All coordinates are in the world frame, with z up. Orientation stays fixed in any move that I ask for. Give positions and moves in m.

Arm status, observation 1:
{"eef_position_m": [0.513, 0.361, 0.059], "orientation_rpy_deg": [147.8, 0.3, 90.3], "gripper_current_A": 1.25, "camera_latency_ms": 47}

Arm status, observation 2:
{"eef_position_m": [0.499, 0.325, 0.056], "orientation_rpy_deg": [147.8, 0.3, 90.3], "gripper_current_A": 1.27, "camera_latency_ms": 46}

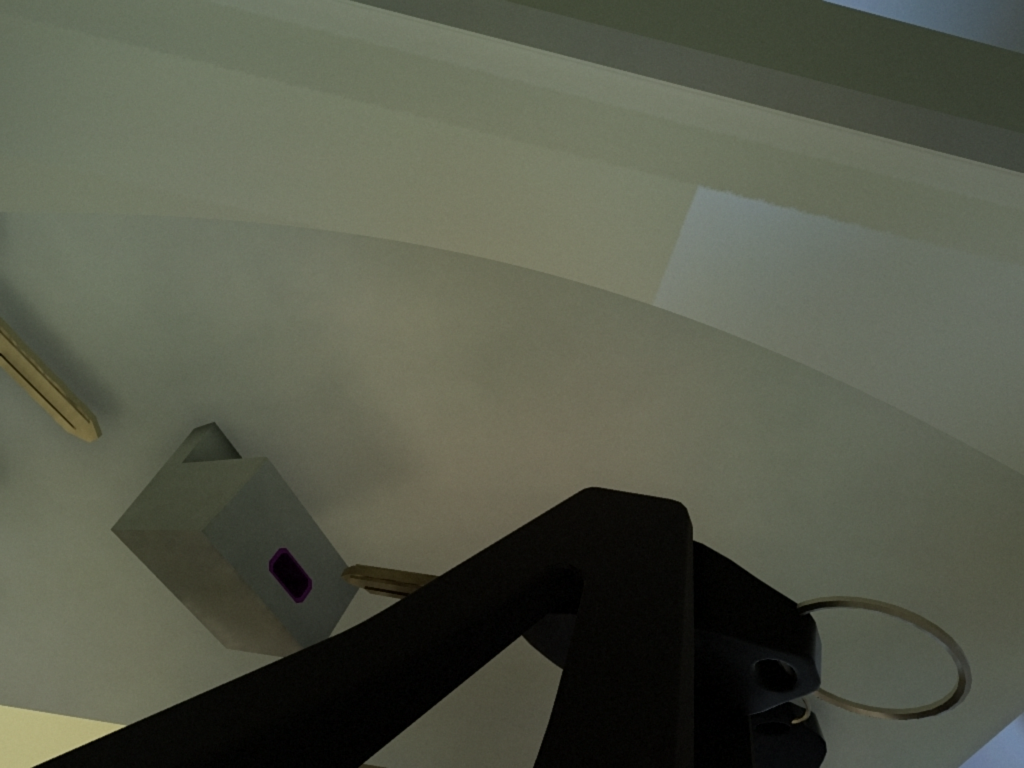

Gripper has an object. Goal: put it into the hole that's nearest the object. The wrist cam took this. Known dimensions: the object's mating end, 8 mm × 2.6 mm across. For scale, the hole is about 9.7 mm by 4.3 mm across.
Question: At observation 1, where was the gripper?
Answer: [0.513, 0.361, 0.059]
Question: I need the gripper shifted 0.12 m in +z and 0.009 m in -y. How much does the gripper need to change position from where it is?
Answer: [0.000, -0.009, 0.120]
